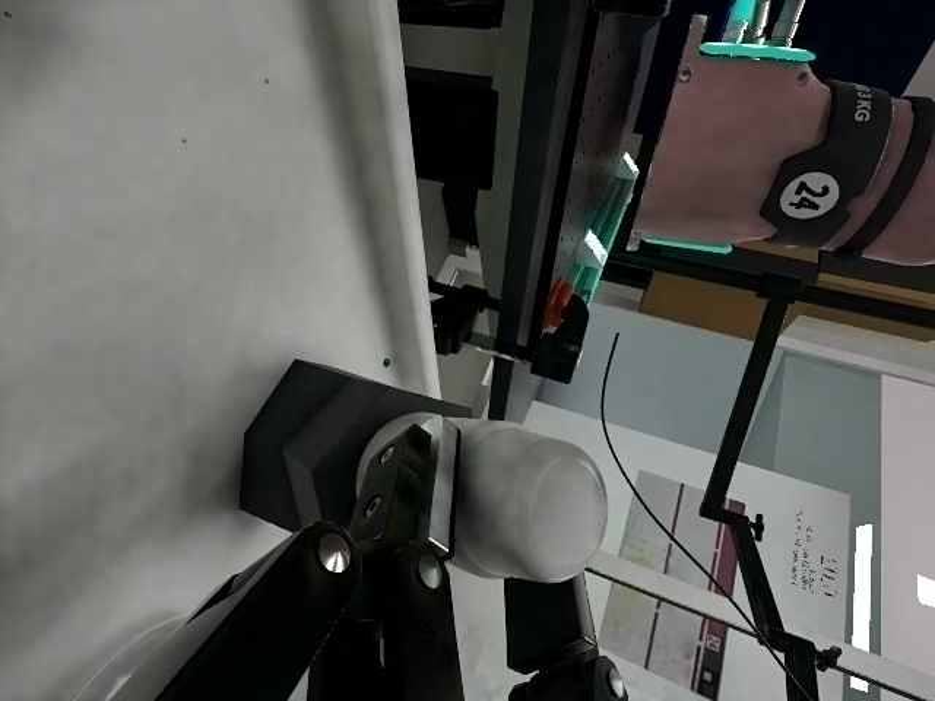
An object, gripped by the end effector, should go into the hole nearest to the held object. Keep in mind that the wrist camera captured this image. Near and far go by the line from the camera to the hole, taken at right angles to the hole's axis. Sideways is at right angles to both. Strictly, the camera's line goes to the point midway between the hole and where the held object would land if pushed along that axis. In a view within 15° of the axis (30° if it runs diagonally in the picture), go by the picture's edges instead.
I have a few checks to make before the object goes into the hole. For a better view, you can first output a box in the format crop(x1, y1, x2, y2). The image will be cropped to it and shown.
crop(210, 280, 630, 700)
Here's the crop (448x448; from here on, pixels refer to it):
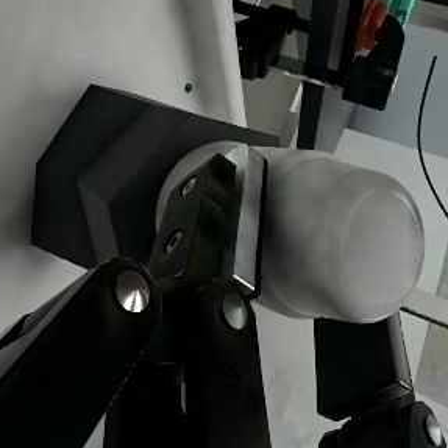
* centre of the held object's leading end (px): [222, 212]
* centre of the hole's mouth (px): [213, 219]
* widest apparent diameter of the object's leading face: 148 px
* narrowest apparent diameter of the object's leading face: 125 px
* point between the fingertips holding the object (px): [289, 212]
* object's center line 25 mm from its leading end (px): [264, 221]
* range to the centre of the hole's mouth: 17.1 cm
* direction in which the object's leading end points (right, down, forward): [-0.54, 0.12, 0.83]
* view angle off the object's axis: 28 deg
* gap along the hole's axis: 4 mm
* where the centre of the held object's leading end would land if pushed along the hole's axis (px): [216, 209]
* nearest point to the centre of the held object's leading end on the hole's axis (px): [219, 222]
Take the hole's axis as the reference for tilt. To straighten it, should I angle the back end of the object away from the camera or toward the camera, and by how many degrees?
Away from the camera, 7 degrees
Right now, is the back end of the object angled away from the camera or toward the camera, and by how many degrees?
Toward the camera, 7 degrees
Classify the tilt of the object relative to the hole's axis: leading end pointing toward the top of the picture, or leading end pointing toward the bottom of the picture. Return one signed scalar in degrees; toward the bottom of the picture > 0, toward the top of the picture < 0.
7
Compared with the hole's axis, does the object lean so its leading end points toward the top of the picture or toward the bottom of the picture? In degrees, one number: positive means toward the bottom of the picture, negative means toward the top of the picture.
7
